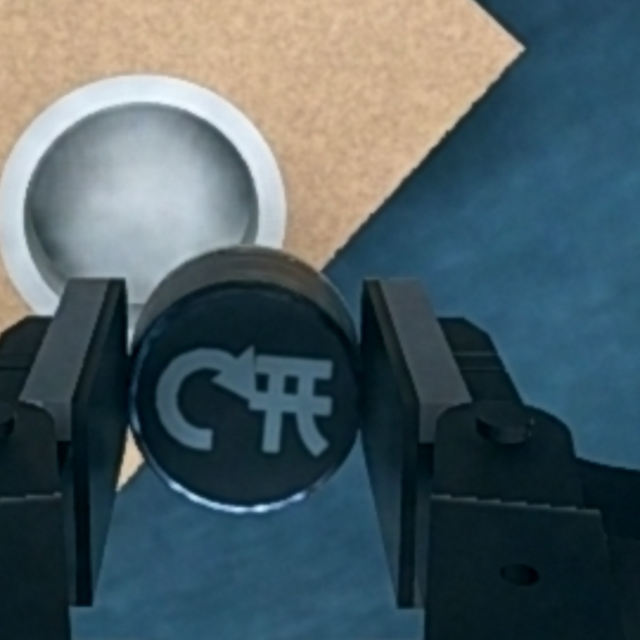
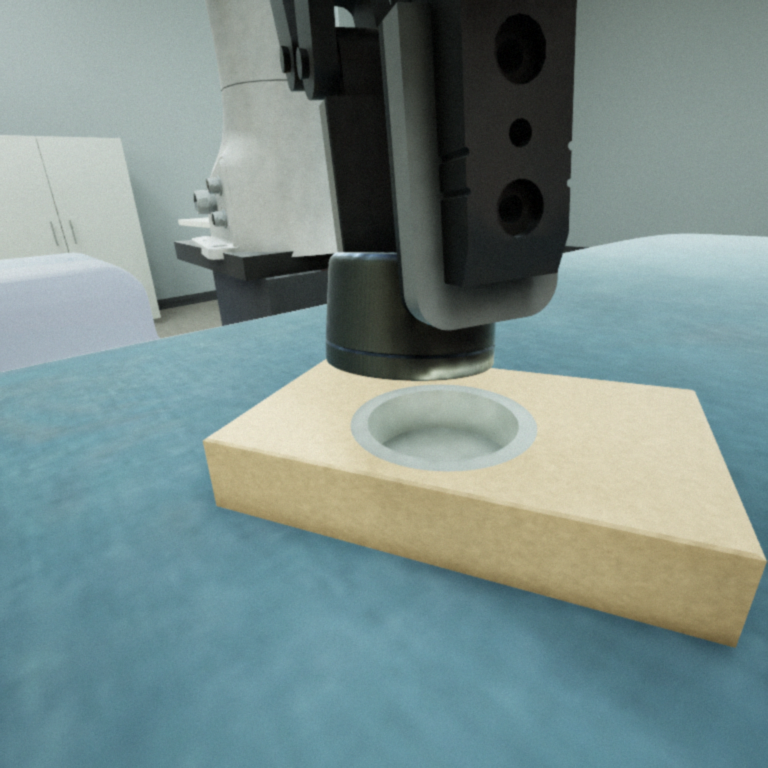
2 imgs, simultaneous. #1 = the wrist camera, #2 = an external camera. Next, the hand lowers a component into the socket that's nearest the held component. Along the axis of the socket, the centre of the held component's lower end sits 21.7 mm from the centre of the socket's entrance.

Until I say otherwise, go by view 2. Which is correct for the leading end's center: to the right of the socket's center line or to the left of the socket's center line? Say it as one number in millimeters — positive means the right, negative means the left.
-6.8
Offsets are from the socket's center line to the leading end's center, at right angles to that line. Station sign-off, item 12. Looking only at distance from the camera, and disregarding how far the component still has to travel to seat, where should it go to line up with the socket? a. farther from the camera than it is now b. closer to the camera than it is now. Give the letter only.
a
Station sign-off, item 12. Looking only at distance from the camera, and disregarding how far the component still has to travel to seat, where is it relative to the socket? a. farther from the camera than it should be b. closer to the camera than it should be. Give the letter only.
b
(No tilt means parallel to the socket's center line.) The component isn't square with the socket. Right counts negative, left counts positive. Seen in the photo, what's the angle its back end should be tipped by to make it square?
2°
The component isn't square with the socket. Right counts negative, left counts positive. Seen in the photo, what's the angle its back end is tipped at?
-2°
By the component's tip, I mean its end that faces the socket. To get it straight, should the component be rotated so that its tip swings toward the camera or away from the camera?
Away from the camera
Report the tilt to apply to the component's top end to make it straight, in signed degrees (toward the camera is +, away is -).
+8°
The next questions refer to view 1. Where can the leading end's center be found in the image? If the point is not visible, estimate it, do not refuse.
(245, 354)
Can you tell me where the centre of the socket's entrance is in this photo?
(142, 217)
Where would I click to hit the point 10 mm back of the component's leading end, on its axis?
(244, 378)
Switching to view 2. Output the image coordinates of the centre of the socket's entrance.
(441, 420)
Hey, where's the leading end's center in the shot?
(408, 359)
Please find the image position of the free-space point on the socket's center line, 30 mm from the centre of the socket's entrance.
(443, 294)
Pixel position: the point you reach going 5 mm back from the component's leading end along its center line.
(409, 333)
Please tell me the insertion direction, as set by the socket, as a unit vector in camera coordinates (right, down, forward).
[0.04, 0.92, 0.39]
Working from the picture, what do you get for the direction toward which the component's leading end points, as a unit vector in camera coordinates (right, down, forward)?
[-0.02, 0.96, 0.27]
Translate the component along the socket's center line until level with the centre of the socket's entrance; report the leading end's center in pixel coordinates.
(410, 460)
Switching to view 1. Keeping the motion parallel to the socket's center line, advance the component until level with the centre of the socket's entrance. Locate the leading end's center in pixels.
(232, 300)
